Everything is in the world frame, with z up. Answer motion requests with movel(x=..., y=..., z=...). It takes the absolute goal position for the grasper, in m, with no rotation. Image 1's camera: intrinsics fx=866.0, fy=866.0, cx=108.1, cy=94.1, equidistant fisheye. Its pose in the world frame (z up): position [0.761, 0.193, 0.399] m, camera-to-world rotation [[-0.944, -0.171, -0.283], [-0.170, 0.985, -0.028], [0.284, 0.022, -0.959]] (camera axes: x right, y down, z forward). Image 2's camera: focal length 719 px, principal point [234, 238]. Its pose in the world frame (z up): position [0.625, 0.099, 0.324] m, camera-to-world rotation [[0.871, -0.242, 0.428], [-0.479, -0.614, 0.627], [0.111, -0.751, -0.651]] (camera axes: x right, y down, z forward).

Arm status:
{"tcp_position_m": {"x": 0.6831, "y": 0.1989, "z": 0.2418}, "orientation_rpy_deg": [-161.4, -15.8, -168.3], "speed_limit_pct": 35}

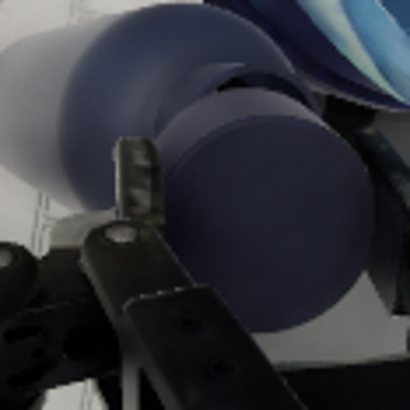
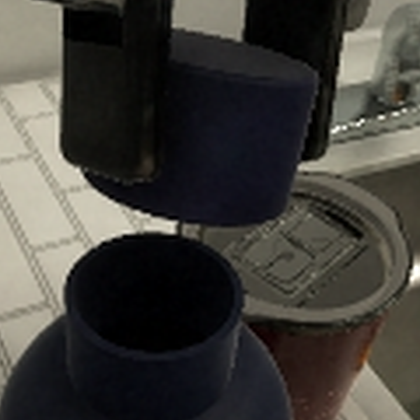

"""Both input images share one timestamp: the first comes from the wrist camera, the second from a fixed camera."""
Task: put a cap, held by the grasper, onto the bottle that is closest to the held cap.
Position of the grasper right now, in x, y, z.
{"x": 0.6831, "y": 0.1989, "z": 0.2418}
